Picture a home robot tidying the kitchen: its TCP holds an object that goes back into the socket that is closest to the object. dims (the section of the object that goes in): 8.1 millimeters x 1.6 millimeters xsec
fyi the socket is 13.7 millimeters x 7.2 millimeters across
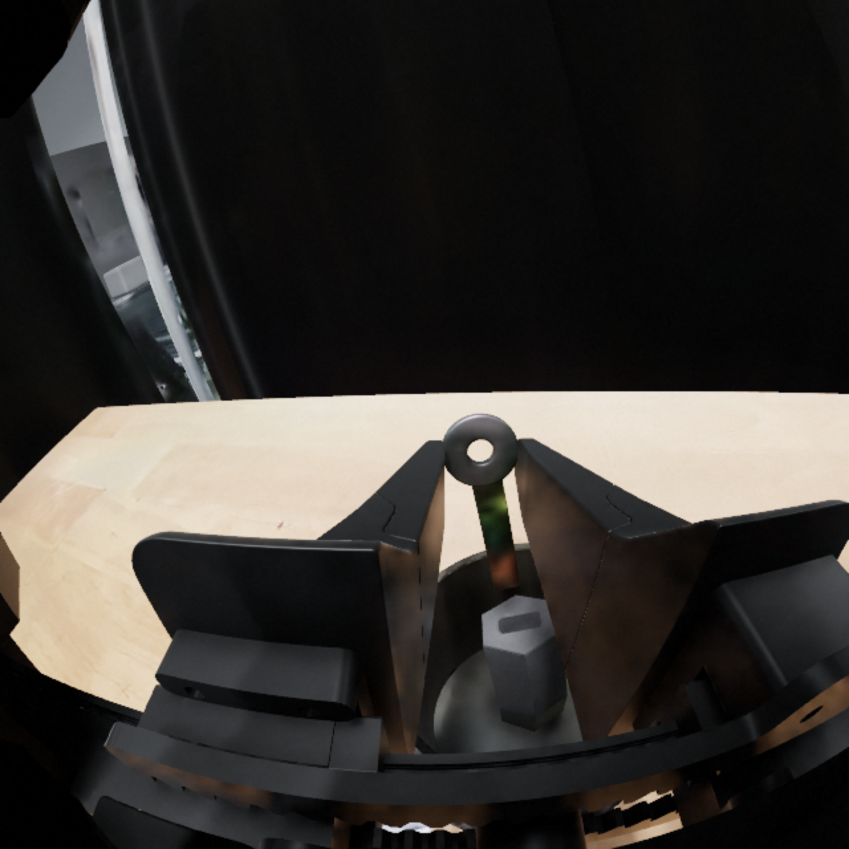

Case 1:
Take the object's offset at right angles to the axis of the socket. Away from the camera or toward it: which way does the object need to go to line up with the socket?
toward

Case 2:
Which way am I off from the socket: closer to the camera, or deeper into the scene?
Deeper into the scene.

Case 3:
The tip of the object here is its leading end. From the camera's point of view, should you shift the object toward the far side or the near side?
The near side

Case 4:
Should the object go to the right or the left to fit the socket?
It should go to the right.

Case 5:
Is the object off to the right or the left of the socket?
It's off to the left.

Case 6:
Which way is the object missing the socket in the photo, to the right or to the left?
It's missing it to the left.
